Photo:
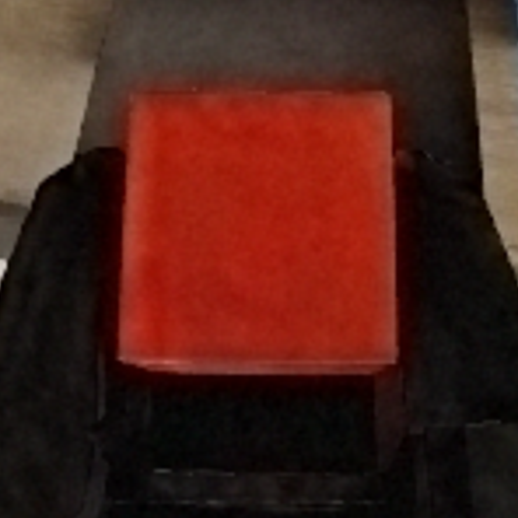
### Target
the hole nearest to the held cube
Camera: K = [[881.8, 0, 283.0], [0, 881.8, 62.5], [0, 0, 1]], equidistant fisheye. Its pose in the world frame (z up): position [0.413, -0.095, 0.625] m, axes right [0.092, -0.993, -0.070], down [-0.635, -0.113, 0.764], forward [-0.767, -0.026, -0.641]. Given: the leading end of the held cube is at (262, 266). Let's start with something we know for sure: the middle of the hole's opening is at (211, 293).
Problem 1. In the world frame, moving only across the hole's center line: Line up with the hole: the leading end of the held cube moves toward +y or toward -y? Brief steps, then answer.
Move to the right ≈ -7.6 mm, along [0.12, -0.96, -0.25]
Move further from the camera ≈ 0.8 mm, along [-0.03, 0.25, -0.97]
y: -7.6 × -0.96 + 0.8 × 0.25 = 7.5 mm
Final answer: +y
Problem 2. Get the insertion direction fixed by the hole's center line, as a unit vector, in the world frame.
[-0.99, -0.13, 0.00]
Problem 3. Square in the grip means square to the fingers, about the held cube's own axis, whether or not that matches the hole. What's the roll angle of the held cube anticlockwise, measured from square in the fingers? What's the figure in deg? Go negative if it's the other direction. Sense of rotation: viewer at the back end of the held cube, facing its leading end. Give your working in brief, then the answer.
Across its leading end, its midline runs from (153, 264) to (372, 266)
Square in the fingers, that would run from (153, 265) to (372, 265)
So it's rolled about 0°
Final answer: 0
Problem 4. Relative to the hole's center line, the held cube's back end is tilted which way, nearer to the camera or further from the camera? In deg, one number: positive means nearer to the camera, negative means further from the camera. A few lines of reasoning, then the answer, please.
If it were straight, the held cube would be seen about 27° from end-on
It's seen about 9° from end-on
Its back end leans 27 - 9 = 18° nearer to the camera, so its leading end points further from the camera
Final answer: 18
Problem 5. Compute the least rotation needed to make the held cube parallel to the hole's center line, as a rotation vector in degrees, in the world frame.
[-2, 18, 2]
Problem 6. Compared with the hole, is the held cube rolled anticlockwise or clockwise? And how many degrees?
anticlockwise, 3°
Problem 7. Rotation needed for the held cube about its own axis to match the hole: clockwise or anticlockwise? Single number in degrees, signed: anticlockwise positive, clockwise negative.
-3
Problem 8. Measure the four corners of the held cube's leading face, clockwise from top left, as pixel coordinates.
(158, 160), (370, 161), (373, 374), (149, 371)
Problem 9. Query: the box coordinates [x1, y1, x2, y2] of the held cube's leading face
[149, 160, 373, 374]
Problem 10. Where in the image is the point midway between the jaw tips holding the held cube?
(261, 193)
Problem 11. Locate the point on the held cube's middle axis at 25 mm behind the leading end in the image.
(251, 230)
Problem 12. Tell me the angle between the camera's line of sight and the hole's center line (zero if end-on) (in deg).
26°
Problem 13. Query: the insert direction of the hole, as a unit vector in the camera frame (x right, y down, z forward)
[0.03, 0.64, 0.76]
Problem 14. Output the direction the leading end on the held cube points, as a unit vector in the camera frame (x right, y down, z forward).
[0.02, 0.38, 0.93]
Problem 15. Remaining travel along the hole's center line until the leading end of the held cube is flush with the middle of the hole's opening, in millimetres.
7.1 mm
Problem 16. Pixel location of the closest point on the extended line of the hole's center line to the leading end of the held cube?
(206, 270)
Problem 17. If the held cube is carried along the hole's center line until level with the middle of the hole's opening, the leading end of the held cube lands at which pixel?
(264, 288)
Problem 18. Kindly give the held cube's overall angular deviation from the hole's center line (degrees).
18°
